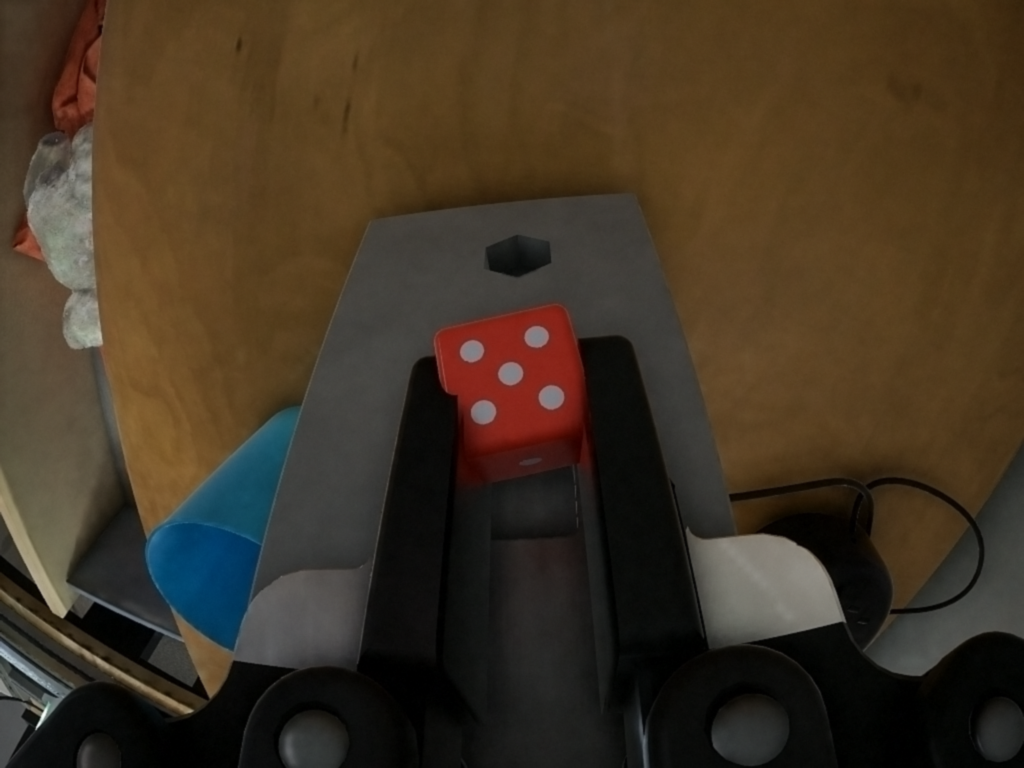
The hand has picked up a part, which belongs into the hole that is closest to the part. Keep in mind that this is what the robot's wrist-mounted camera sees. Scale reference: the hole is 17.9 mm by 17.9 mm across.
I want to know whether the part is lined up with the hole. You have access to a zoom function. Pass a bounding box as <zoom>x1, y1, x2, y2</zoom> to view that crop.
<zoom>350, 240, 680, 570</zoom>
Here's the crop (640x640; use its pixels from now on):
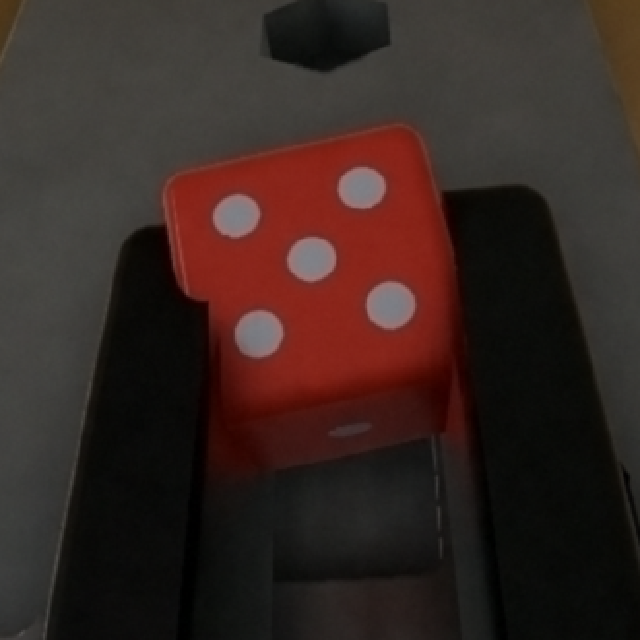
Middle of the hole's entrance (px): [324, 479]
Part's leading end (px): [333, 348]
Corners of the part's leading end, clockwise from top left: [205, 271], [418, 224], [471, 431], [242, 481]
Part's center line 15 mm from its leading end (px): [312, 260]
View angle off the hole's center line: 31 degrees
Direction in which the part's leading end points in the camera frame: [0.09, 0.37, 0.92]
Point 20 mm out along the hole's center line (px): [290, 321]
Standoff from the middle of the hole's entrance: 16.5 mm
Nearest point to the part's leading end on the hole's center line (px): [297, 354]
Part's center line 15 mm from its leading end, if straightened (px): [306, 185]
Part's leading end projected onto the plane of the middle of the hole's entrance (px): [355, 475]
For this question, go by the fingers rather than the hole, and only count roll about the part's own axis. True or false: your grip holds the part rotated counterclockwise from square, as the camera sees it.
True
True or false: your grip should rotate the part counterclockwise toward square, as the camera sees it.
False
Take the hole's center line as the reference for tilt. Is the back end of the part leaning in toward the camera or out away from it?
toward
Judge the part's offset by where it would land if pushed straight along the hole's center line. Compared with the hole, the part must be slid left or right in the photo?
Left
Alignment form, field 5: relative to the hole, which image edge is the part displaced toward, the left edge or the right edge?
Right edge
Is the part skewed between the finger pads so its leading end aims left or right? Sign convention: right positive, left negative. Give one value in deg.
0
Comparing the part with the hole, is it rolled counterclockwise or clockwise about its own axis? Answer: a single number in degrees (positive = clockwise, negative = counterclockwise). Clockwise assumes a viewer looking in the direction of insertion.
-10
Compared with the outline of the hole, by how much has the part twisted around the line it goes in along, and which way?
Anticlockwise, 10°.
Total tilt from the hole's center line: 20 degrees
